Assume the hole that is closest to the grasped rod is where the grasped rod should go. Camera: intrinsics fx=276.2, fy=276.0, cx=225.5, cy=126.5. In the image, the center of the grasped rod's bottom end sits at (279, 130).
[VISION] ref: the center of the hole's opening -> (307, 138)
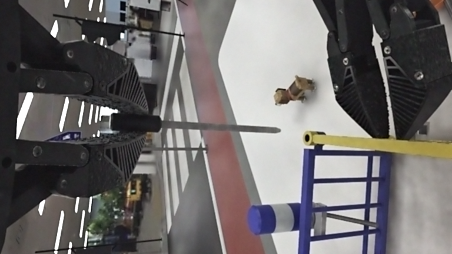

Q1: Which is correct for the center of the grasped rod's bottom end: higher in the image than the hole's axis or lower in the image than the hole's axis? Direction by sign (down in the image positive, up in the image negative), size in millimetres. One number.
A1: -6
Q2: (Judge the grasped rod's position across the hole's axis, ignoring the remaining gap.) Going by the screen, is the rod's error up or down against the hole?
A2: The error is up on the screen.
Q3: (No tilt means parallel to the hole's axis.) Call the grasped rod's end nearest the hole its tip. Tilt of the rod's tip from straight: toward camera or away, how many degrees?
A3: Away, 4°
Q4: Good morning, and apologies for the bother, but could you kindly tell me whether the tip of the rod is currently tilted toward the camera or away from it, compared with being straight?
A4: Away
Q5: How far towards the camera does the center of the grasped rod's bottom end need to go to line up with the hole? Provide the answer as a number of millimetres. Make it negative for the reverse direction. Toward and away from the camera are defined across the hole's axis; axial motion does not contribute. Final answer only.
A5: 5
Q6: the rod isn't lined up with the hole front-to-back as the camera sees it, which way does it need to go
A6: forward, toward the camera
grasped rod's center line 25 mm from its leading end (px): (256, 129)
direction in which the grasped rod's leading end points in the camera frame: [0.90, 0.05, 0.43]
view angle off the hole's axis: 53°
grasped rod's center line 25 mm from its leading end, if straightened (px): (255, 129)
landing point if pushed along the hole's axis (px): (304, 131)
